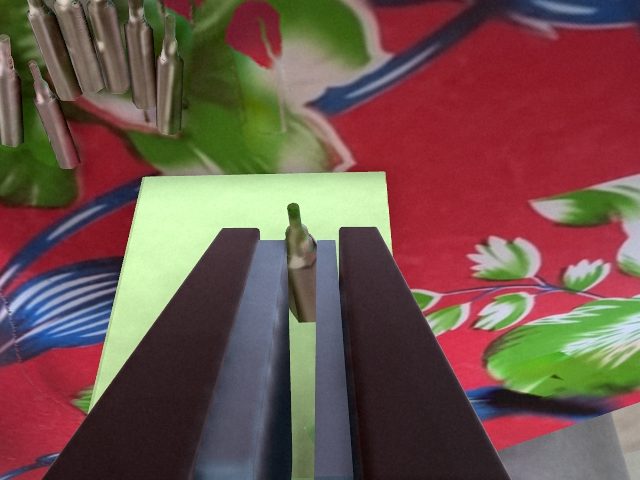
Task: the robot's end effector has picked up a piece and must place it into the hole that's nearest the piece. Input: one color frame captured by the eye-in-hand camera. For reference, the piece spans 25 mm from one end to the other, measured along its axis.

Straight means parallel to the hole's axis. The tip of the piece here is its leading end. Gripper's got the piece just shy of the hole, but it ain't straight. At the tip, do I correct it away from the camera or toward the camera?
Toward
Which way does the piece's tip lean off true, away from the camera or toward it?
Away
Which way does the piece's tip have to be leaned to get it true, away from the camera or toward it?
Toward
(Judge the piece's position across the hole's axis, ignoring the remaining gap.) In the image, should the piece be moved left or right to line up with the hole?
Right
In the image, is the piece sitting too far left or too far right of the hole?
Left
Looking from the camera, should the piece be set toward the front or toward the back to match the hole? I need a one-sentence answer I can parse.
It should be set toward the front.
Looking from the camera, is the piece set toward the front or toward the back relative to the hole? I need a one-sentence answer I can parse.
It is set toward the back.
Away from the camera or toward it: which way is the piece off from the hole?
away
